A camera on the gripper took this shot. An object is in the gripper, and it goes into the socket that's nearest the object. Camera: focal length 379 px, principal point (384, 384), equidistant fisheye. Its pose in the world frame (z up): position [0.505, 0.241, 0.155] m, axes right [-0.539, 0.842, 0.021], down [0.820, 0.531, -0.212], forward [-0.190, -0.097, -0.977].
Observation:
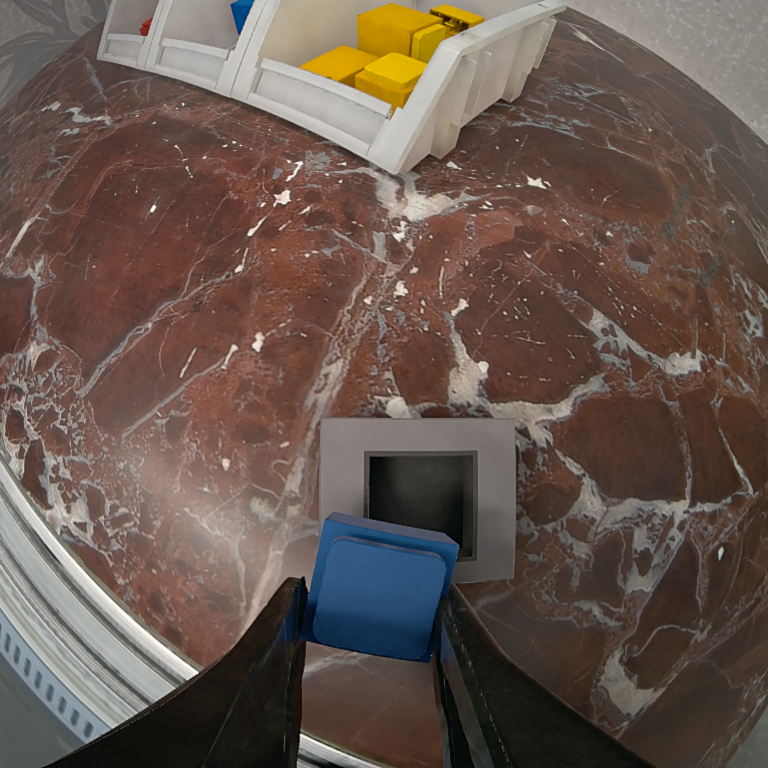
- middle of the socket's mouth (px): (421, 508)
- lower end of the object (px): (377, 576)
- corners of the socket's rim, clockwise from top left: (368, 455), (473, 455), (472, 556), (368, 559)
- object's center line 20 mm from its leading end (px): (378, 598)
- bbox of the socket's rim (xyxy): [368, 455, 473, 559]
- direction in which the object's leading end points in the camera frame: [-0.03, 0.24, 0.97]
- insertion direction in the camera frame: [-0.02, 0.21, 0.98]
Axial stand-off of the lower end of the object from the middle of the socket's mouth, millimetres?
Hard to tell when looking along the axis: roughly 5 to 19 mm. A look from the side would settle it.
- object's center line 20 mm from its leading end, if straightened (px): (377, 600)
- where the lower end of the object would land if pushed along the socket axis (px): (377, 564)
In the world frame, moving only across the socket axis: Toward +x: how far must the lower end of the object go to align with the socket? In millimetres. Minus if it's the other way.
-22.9
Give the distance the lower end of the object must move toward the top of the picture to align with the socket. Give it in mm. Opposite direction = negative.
+18.3
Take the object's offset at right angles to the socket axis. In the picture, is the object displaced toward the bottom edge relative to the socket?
Yes
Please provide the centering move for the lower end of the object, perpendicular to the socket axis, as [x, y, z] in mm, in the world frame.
[-22.9, 1.8, 0.0]
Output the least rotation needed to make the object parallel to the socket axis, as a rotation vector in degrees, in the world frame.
[0, 1, 0]
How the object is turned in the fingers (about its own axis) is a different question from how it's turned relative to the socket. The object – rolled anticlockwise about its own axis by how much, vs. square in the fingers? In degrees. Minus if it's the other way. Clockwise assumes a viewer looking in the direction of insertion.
-11.6
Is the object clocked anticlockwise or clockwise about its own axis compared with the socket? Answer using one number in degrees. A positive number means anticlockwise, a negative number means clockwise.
-11.5
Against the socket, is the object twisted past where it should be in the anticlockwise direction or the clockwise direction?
clockwise
